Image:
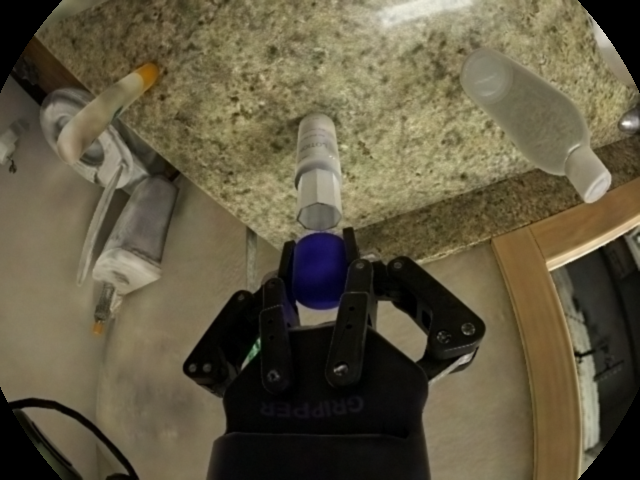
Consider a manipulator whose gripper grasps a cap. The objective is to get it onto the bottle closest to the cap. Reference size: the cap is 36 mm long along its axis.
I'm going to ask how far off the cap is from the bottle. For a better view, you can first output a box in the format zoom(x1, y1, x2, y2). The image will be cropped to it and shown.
zoom(250, 210, 400, 360)
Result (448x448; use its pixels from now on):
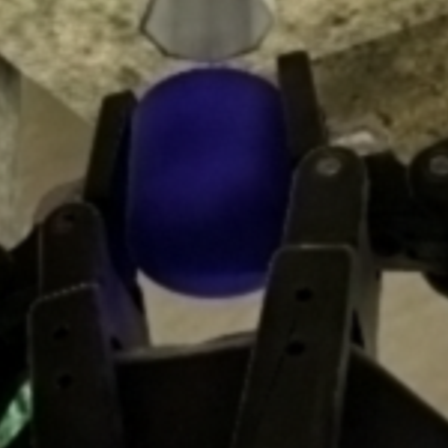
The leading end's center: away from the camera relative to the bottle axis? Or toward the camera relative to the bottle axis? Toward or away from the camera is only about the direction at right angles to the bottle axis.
away
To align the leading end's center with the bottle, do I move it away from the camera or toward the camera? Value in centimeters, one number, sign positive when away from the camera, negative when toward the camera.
-1.50
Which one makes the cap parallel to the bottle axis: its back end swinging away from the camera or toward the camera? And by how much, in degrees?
13° away
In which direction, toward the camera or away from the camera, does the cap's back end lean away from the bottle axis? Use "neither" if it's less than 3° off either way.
toward
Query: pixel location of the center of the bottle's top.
(206, 24)
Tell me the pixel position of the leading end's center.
(213, 128)
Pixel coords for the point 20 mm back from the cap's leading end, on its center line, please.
(215, 198)
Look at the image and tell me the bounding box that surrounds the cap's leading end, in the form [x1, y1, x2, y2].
[132, 67, 294, 180]
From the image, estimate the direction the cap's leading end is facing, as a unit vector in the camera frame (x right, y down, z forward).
[-0.02, -0.68, 0.73]
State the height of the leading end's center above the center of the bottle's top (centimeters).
1.75
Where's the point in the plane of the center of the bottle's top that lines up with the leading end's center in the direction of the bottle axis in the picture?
(210, 64)
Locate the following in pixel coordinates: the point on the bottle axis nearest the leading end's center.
(209, 90)
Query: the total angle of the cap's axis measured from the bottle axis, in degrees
13
